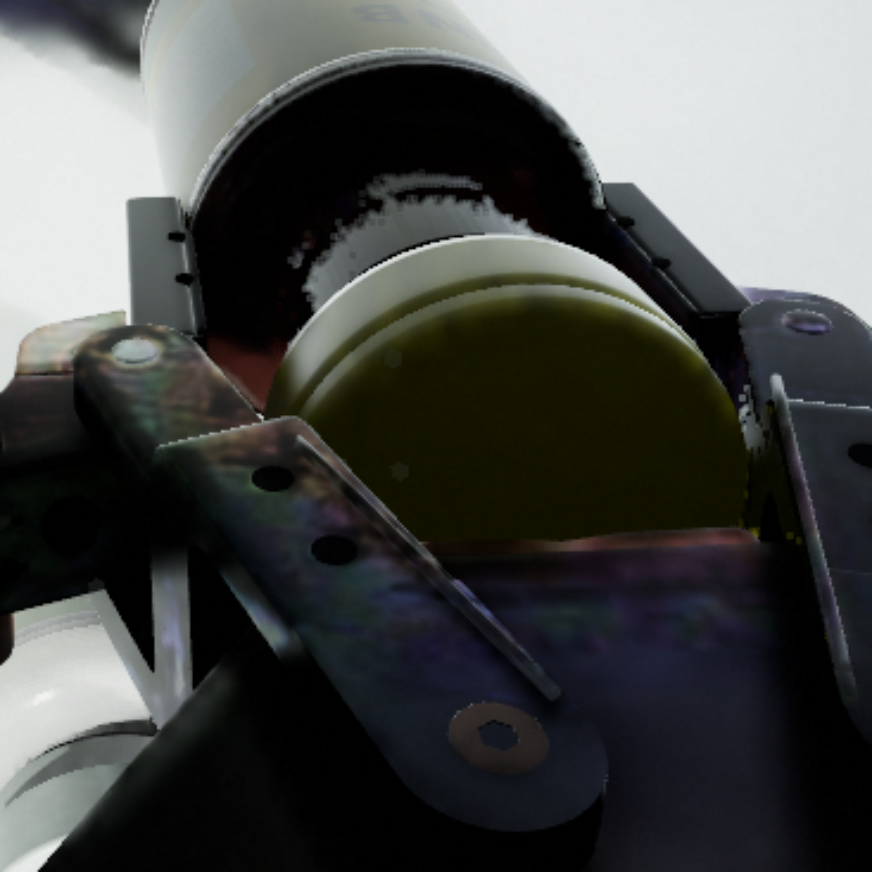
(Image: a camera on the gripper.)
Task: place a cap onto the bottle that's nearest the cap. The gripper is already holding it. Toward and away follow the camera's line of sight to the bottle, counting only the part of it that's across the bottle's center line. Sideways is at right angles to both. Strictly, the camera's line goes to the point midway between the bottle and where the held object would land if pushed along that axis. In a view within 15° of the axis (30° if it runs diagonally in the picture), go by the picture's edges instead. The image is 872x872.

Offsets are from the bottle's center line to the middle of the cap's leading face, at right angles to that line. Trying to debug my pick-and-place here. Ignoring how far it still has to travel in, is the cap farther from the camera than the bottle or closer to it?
Closer
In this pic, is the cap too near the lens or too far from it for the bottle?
Too near
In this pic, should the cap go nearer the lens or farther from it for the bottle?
Farther
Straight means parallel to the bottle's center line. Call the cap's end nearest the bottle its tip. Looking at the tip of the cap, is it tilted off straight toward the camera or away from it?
Away
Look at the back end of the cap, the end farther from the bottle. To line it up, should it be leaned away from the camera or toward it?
Away
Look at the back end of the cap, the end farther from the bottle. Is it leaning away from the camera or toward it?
Toward it
